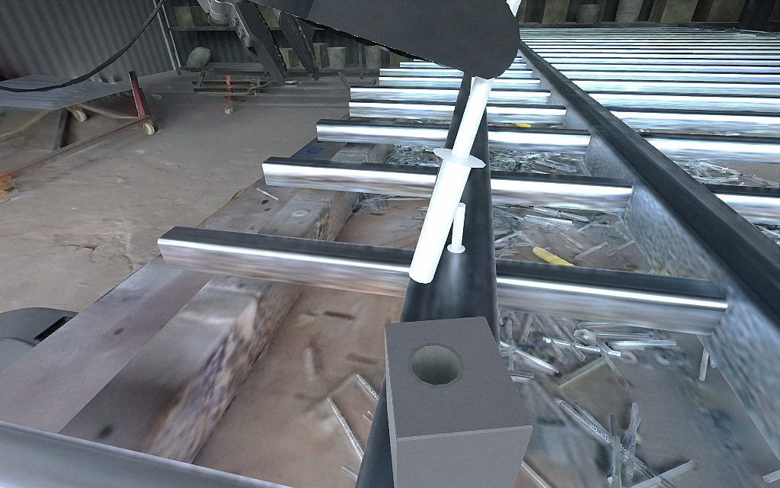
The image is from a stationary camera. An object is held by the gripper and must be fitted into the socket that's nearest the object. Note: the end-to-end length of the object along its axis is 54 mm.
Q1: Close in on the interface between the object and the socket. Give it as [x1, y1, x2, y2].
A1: [250, 70, 590, 410]
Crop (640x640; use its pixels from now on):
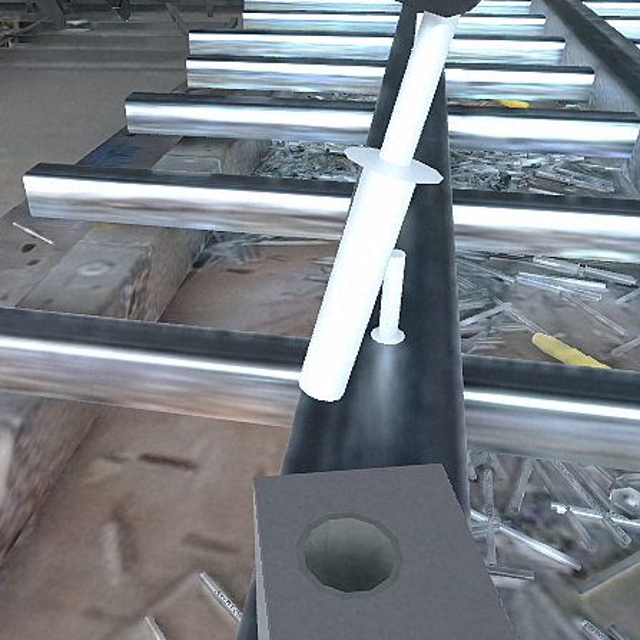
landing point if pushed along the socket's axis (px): (315, 544)

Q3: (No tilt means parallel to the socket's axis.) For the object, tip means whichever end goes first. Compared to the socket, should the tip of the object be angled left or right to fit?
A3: Right.

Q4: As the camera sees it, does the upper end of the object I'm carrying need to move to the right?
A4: No
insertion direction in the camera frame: [0.02, 0.84, 0.54]
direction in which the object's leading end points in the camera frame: [-0.22, 0.85, 0.48]

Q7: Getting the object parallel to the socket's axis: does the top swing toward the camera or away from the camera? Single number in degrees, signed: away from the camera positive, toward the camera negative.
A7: -5.1
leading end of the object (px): (320, 387)

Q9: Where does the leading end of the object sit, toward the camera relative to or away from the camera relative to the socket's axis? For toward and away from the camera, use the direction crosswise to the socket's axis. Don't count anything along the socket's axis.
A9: away
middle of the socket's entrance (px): (349, 553)
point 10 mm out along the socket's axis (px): (353, 494)
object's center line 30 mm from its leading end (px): (415, 96)

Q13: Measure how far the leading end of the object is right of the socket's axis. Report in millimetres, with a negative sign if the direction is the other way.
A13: -4

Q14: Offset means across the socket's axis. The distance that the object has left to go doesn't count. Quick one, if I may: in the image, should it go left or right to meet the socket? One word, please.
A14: right
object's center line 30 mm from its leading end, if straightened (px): (331, 91)
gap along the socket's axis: 24 mm
